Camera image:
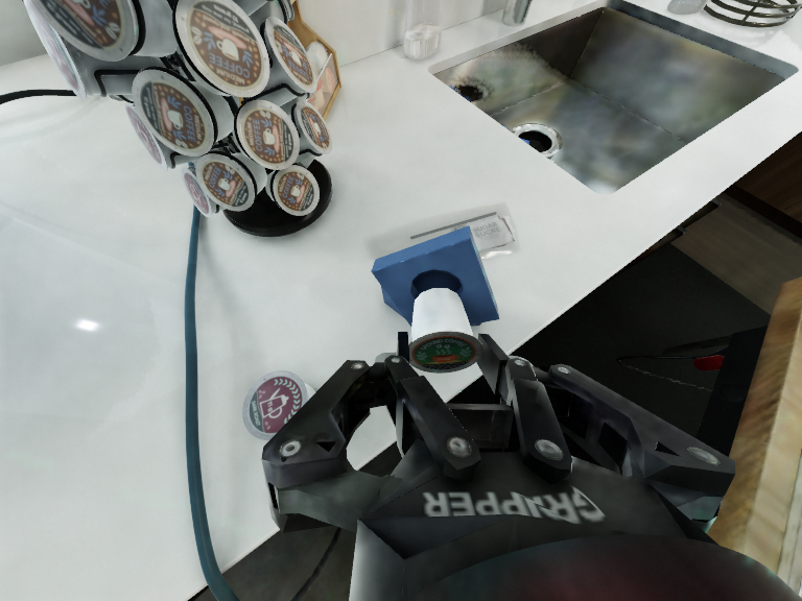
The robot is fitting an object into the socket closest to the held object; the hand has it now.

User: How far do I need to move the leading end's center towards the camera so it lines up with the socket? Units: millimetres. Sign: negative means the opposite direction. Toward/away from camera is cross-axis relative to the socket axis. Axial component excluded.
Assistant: +12.0

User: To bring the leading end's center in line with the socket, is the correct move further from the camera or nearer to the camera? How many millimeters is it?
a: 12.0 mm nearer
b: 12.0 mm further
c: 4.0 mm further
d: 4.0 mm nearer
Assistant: a

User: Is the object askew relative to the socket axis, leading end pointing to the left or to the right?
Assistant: Left

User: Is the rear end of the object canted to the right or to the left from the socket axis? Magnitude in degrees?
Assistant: 8 degrees right

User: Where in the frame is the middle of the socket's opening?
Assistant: [436, 290]

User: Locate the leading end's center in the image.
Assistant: [437, 304]

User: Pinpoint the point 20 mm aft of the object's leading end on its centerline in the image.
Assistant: [439, 324]

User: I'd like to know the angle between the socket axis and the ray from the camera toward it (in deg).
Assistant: 43

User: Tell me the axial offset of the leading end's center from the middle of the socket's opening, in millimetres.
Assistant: 3.0

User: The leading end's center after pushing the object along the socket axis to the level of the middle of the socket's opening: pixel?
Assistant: [437, 301]
